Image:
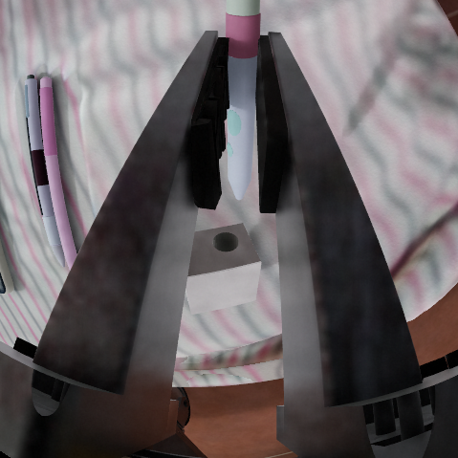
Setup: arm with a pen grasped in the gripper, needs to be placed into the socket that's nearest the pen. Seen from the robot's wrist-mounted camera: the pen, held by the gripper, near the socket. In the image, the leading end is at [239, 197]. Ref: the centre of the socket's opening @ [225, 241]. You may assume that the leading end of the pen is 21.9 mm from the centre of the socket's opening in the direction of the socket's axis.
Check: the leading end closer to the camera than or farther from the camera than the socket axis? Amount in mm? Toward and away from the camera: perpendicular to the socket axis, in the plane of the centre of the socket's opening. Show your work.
Leading end at [239, 197], socket at [225, 241]
Gap along the axis ≈ 21.9 mm
Pushed straight in, it lands at [237, 232]
Its miss has a component of 9.7 px farther from the camera
Scale that way ≈ 1.63 px/mm
Offset = 9.7 / 1.63 = 6.0 mm
Answer: Farther, 6.0 mm
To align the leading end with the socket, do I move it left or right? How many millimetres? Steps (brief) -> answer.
Leading end at [239, 197], socket at [225, 241]
Gap along the axis ≈ 21.9 mm
Pushed straight in, it lands at [237, 232]
Its miss has a component of 12.0 px right
Scale that way ≈ 2.24 px/mm
Offset = 12.0 / 2.24 = 5.4 mm
Answer: Left, 5.4 mm
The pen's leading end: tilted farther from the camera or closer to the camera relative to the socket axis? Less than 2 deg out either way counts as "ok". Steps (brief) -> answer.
If it were straight, the pen would be seen about 49° from end-on
It's seen about 40° from end-on
Its rear end leans 49 - 40 = 9° closer to the camera, so its leading end points farther from the camera
Answer: Farther
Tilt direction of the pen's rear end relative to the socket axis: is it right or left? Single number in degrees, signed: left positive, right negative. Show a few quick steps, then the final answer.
Leading end at [239, 197]
50 mm back along its center line: [241, 89]
If it were straight, that would be at [243, 79]
The difference has a component of 1.9 px left
At about 3.16 px/mm, that's 1.9 / 3.16 = 0.6 mm
Its rear end leans asin(0.6 / 50) = 1° that way, so its leading end points right
Answer: 1
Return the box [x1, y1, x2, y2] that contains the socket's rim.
[212, 232, 238, 251]
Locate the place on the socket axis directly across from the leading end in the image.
[225, 206]
